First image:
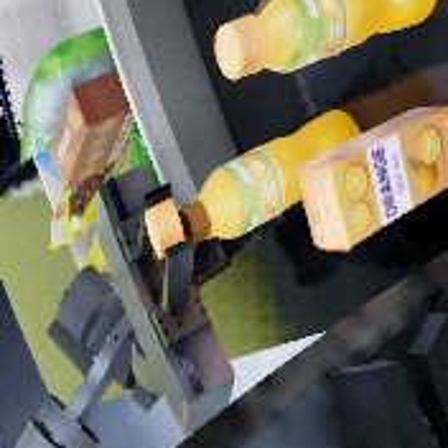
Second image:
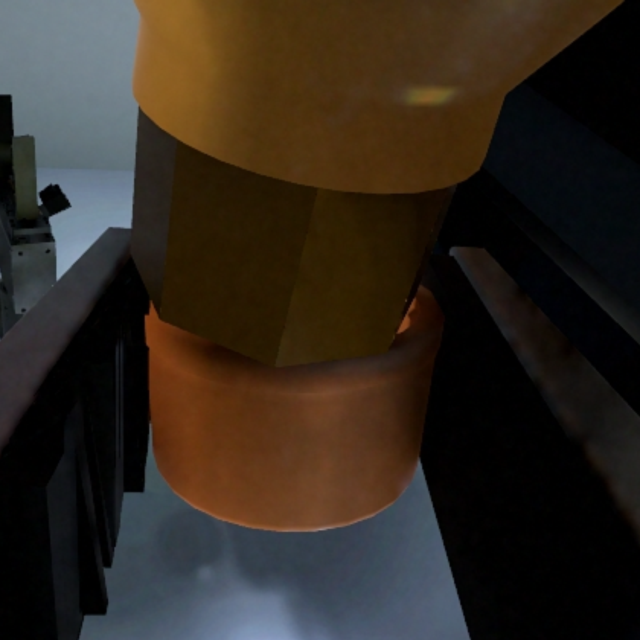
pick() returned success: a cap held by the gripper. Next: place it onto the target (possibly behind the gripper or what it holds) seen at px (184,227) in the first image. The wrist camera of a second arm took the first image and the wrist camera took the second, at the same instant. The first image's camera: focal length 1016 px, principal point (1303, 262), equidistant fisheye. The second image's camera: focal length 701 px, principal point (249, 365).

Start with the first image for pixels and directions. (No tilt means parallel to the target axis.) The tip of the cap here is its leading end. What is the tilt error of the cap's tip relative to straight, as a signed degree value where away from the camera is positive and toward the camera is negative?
-17°

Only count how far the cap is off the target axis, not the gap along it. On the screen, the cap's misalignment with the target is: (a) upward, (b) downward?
(a) upward

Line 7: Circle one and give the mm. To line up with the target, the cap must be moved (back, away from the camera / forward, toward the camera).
Back, away from the camera, 5.9 mm

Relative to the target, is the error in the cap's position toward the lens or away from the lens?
Toward the lens
